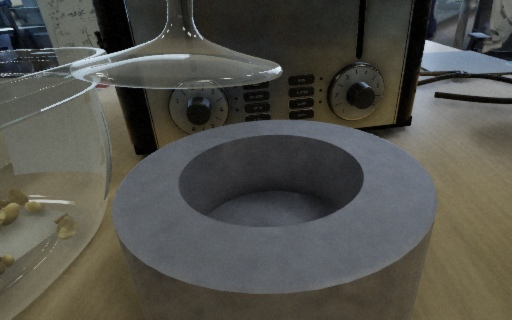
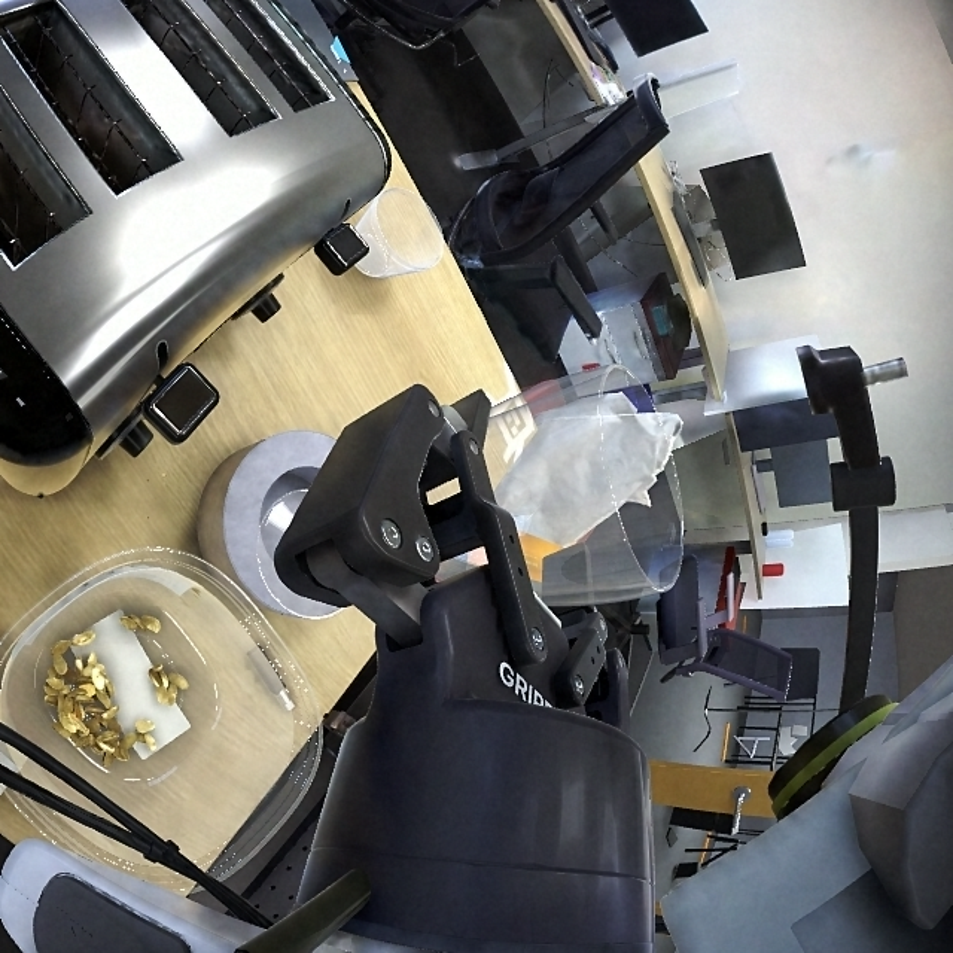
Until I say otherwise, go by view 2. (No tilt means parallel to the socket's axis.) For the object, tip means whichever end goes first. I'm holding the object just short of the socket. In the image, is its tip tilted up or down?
Down
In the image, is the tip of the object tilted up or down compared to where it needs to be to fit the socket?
down
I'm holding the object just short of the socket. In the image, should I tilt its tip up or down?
Up
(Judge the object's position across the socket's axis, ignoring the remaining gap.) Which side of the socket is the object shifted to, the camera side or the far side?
The camera side, 26 mm.
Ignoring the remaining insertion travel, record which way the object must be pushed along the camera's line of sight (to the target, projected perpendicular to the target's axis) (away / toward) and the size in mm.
Away, 26 mm
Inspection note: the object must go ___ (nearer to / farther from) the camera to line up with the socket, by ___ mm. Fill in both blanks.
Farther from, 26 mm
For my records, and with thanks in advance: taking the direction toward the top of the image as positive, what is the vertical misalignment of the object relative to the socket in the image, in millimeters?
-20 mm
